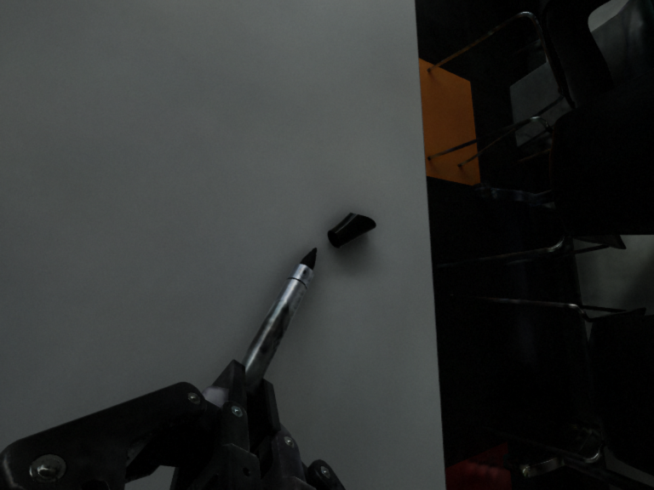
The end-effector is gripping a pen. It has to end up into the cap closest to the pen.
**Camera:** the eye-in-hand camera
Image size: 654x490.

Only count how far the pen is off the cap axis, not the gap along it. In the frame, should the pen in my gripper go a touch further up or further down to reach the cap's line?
down
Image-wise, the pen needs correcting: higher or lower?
Lower
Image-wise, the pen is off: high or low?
High
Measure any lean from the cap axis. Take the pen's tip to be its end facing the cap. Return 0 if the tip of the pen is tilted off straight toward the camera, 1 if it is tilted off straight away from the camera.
1
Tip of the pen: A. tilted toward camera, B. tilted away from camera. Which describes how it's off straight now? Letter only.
B
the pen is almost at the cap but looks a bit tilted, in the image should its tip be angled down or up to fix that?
its tip should be angled down.
